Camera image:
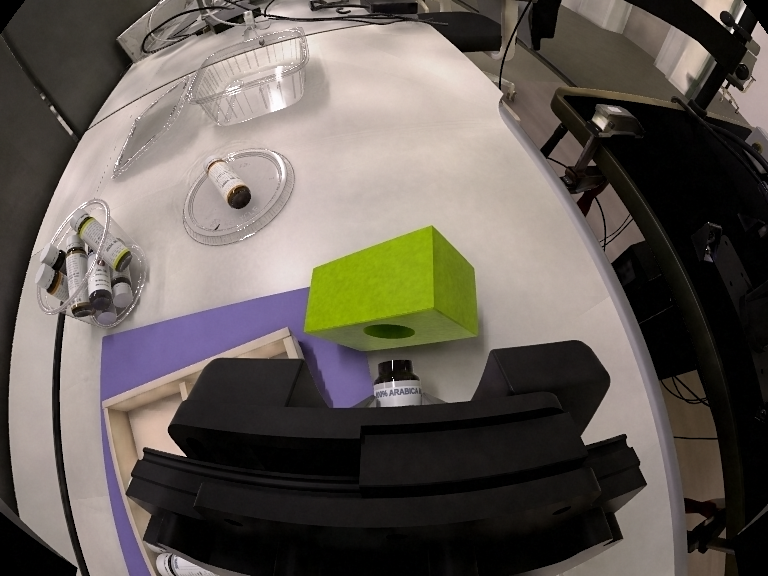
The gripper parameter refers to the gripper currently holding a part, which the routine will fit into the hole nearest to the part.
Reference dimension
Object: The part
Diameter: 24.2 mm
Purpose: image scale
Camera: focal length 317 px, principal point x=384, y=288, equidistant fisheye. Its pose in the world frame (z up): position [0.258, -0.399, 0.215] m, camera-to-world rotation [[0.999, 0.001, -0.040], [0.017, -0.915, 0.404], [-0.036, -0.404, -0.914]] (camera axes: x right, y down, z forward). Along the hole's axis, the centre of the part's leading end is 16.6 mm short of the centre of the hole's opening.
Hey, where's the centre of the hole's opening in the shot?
x=389, y=332
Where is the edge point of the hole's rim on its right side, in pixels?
x=415, y=333
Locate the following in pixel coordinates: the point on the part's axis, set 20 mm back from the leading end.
x=398, y=401
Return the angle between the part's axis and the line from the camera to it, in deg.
79°
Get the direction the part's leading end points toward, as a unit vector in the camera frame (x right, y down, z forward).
[-0.08, -0.90, 0.42]
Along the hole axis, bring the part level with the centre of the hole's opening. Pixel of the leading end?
x=396, y=333
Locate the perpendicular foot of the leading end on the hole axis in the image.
x=387, y=362
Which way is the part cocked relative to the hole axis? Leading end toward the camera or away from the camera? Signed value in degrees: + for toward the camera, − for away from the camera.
-1
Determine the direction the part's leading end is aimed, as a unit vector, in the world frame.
[-0.10, 0.99, -0.02]
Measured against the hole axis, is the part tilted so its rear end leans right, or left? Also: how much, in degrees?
Right, 8°
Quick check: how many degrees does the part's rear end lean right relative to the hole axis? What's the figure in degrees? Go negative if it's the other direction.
8
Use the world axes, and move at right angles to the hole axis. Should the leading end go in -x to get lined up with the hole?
Yes
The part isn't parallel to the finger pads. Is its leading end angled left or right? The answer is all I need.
Left
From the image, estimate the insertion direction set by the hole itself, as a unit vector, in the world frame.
[0.03, 1.00, 0.00]
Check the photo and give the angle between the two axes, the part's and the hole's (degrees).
8°
